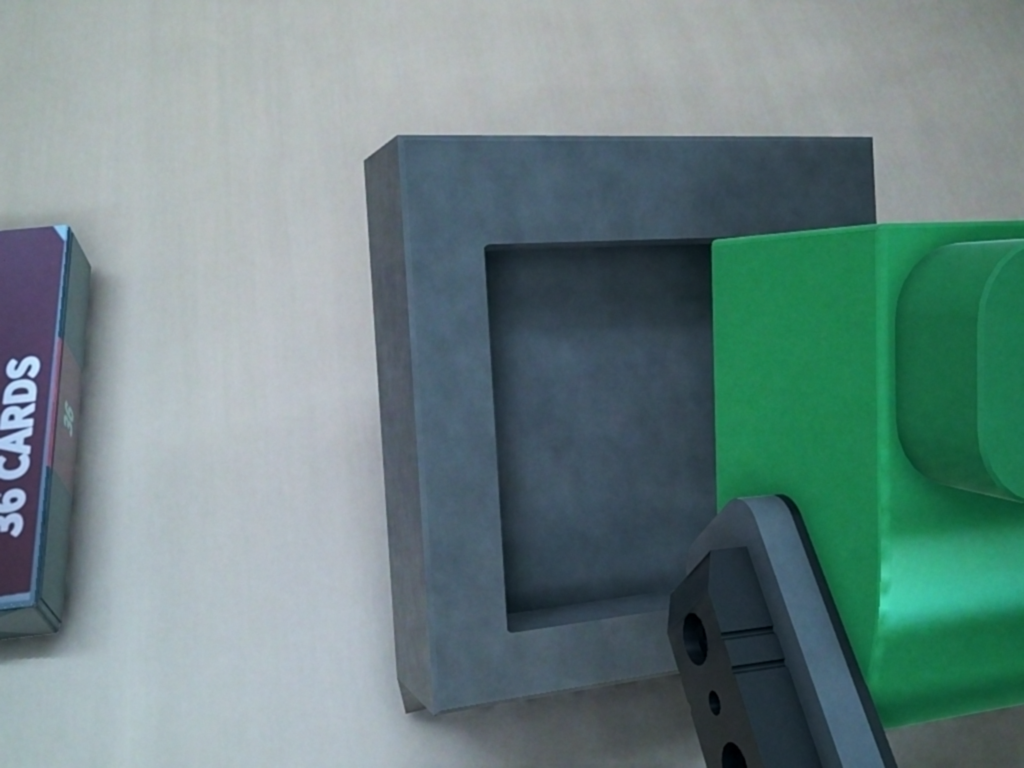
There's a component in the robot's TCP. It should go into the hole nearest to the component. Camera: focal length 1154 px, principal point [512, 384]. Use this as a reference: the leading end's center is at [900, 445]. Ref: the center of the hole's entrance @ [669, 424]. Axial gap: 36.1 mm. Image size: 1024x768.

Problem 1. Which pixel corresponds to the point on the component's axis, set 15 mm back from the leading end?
[970, 459]
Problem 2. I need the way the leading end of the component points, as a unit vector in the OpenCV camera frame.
[-0.32, -0.07, 0.95]
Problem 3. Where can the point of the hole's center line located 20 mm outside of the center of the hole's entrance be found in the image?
[729, 430]
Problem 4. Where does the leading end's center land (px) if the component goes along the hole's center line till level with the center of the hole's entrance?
[767, 432]
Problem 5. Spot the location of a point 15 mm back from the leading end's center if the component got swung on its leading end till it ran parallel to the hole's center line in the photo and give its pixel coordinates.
[972, 453]
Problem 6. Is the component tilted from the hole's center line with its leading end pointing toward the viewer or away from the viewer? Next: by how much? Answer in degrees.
1° away
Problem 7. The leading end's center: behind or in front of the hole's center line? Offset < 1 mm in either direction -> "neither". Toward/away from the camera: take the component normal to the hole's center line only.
Behind
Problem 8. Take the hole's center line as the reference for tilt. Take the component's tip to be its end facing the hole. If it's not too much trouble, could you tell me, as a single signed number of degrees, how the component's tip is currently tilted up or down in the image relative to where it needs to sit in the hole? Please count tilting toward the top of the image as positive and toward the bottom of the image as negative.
+3°
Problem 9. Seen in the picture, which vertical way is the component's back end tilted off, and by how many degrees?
Down, 3°
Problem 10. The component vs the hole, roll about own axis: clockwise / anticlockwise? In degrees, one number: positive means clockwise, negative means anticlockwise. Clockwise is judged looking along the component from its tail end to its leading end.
0
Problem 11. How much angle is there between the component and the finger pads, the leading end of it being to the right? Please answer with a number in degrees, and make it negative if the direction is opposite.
0
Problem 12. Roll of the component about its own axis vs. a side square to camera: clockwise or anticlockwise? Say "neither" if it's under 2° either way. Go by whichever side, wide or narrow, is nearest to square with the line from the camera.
Anticlockwise
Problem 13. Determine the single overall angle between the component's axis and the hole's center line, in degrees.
3
